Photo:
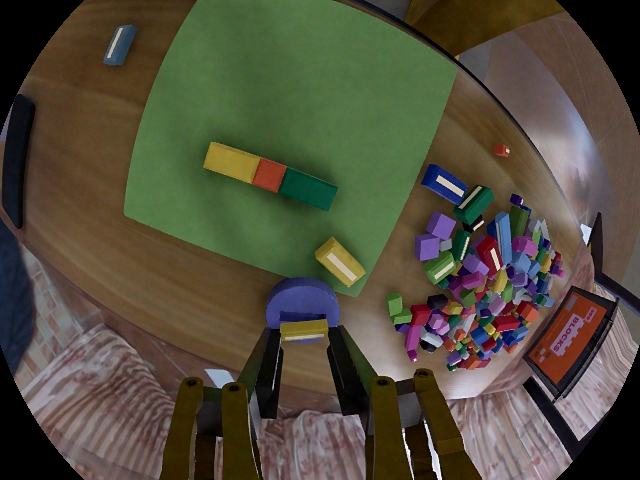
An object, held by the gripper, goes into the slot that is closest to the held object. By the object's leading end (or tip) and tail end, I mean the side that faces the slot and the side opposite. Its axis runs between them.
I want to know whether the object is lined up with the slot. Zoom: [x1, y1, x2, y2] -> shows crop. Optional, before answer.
[240, 280, 340, 380]
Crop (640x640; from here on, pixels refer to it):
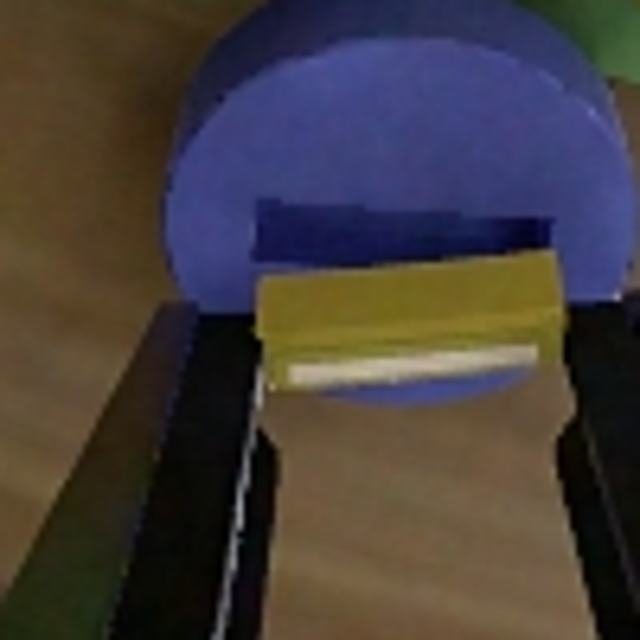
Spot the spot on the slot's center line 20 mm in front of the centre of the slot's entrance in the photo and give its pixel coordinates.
(406, 365)
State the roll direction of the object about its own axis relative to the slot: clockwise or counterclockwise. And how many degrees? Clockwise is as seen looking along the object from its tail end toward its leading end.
12° counterclockwise
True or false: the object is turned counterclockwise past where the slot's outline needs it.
True
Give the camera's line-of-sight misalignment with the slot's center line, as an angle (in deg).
40
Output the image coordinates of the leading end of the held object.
(410, 291)
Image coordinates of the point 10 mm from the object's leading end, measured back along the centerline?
(413, 352)
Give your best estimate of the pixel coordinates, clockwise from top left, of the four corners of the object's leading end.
(259, 276), (555, 249), (559, 303), (271, 329)
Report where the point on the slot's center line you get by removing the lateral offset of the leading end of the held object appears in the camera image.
(402, 277)
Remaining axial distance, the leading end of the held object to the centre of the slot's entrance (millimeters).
6.1 mm
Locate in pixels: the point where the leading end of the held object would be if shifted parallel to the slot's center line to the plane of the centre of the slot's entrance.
(409, 256)
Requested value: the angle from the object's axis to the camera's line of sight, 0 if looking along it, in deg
40
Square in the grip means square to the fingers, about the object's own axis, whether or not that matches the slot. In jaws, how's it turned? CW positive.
-5°
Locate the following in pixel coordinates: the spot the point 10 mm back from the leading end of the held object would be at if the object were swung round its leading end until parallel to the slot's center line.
(413, 354)
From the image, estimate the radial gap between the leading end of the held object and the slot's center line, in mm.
2.3
